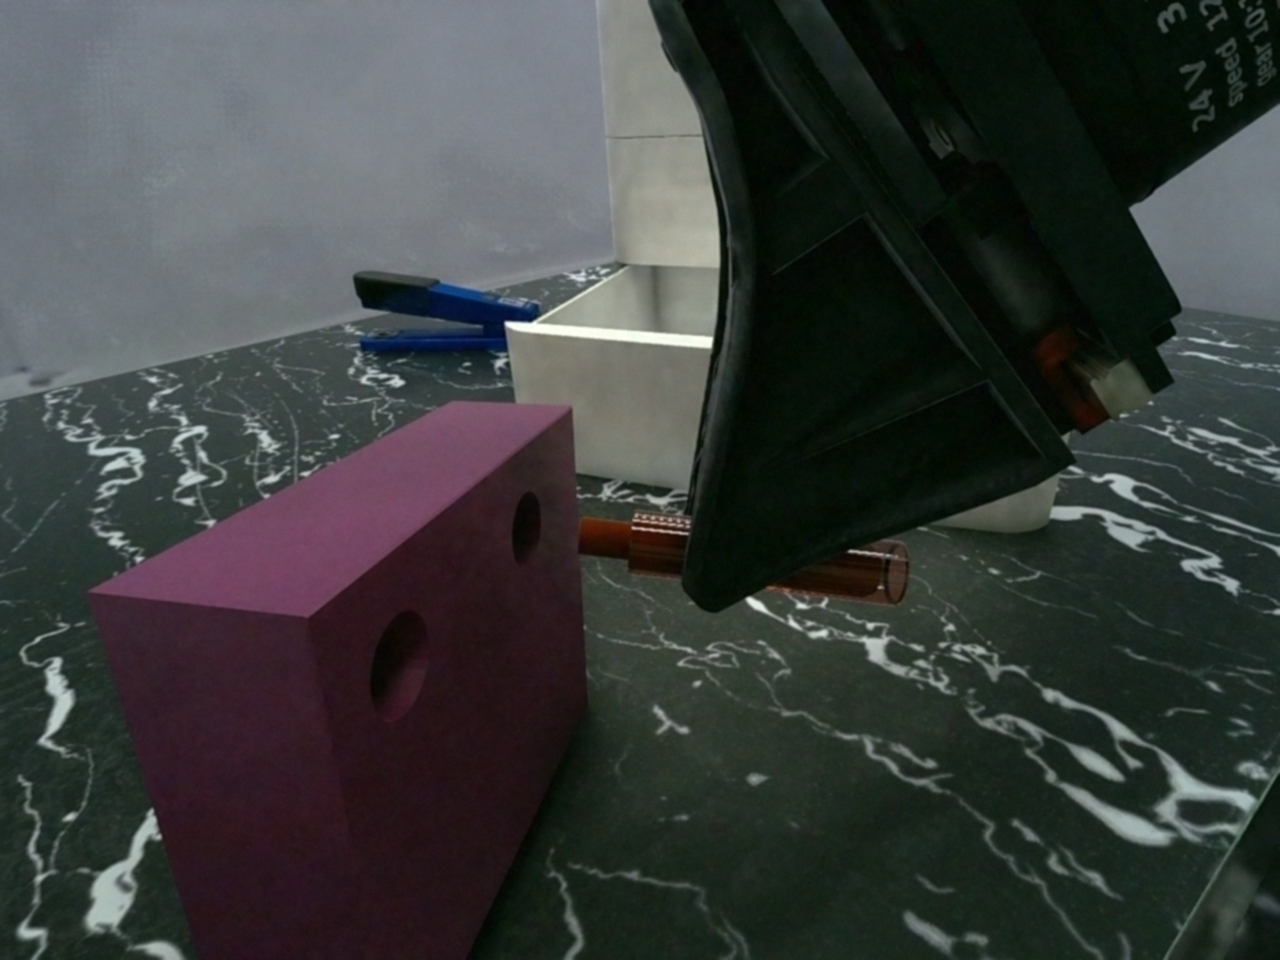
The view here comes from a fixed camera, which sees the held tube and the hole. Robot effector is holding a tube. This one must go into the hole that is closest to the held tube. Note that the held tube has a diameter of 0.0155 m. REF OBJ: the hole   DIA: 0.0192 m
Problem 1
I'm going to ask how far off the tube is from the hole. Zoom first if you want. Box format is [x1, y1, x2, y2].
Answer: [430, 370, 700, 640]
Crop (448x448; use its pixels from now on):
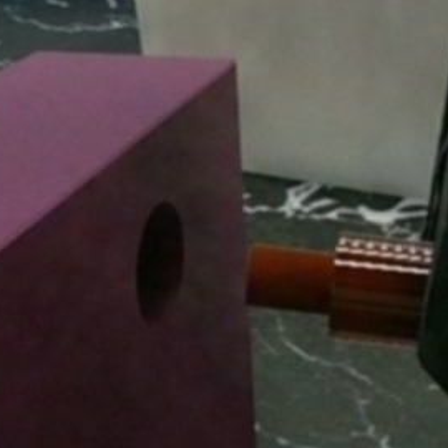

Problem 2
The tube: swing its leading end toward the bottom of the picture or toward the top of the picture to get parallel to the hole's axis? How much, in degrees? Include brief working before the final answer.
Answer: Leading end at (250, 274)
20 mm back along its center line: (386, 291)
If it were straight, that would be at (384, 285)
The difference has a component of 5.7 px toward the bottom of the picture
At about 6.98 px/mm, that's 5.7 / 6.98 = 0.8 mm
Its rear end leans asin(0.8 / 20) = 2° that way, so its leading end points toward the top of the picture
Answer: Down, 2°

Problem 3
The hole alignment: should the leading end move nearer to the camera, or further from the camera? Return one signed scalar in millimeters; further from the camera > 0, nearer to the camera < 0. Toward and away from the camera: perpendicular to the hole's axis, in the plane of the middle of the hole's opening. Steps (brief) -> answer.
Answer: Leading end at (250, 274), hole at (161, 264)
Gap along the axis ≈ 15.1 mm
Pushed straight in, it lands at (152, 267)
Its miss has a component of 8.6 px nearer to the camera
Scale that way ≈ 2.45 px/mm
Offset = 8.6 / 2.45 = 3.5 mm
Answer: 3.5

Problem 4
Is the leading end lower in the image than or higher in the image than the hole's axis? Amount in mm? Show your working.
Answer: Leading end at (250, 274), hole at (161, 264)
Gap along the axis ≈ 15.1 mm
Pushed straight in, it lands at (152, 267)
Its miss has a component of 3.0 px toward the bottom of the picture
Scale that way ≈ 6.7 px/mm
Offset = 3.0 / 6.7 = 0.4 mm
Answer: Lower, 0.4 mm

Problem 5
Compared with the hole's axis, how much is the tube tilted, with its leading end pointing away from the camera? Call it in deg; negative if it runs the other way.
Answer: -13

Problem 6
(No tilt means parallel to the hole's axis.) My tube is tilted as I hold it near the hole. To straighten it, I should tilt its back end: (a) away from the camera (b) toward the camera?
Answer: b

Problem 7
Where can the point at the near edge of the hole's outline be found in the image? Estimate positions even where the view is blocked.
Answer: (136, 262)

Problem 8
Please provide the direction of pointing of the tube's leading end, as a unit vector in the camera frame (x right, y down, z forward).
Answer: [-0.99, -0.12, 0.00]

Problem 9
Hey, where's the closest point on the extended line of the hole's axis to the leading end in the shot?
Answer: (257, 272)
